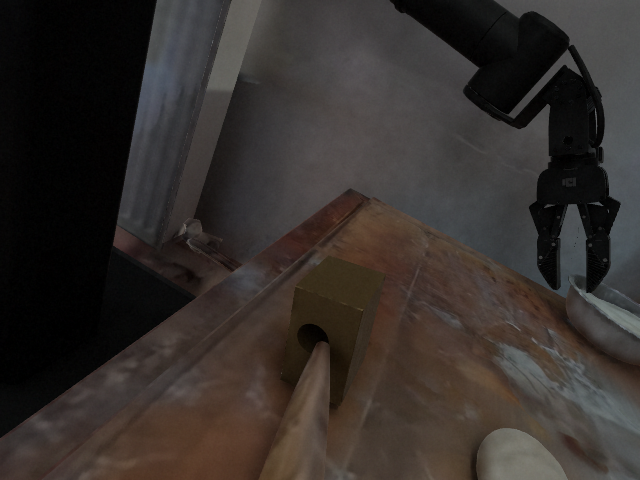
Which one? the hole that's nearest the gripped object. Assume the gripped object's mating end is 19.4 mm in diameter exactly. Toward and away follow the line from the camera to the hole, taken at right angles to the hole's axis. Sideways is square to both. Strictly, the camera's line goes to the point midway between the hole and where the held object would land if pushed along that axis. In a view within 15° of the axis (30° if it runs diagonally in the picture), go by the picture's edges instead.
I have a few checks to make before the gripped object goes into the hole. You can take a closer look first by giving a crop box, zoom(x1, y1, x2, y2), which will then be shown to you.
zoom(230, 300, 380, 450)
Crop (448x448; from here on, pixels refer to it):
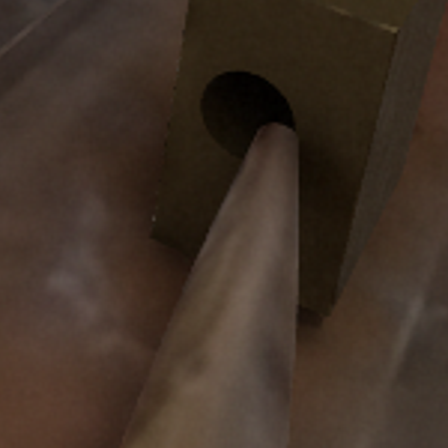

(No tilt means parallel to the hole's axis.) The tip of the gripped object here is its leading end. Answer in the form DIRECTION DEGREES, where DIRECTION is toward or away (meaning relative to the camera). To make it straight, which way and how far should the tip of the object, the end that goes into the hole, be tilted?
away 4

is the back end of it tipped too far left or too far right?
right

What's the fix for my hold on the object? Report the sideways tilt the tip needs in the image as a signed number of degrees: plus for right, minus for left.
16°

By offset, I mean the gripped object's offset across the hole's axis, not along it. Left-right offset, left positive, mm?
-6.8 mm

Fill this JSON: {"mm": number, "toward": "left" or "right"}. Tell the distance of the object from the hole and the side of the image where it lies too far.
{"mm": 6.8, "toward": "right"}

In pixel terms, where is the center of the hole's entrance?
x=247, y=117

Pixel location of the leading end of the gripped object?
x=279, y=132

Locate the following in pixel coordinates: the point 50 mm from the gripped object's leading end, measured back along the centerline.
x=227, y=353

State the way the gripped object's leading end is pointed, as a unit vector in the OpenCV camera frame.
[0.18, -0.50, 0.85]

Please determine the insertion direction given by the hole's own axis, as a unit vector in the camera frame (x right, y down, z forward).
[0.38, -0.29, 0.88]

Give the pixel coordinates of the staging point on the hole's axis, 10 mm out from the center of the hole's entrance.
x=226, y=143

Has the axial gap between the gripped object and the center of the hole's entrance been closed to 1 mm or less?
Yes

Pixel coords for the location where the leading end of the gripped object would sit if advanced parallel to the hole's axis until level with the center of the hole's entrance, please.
x=279, y=131
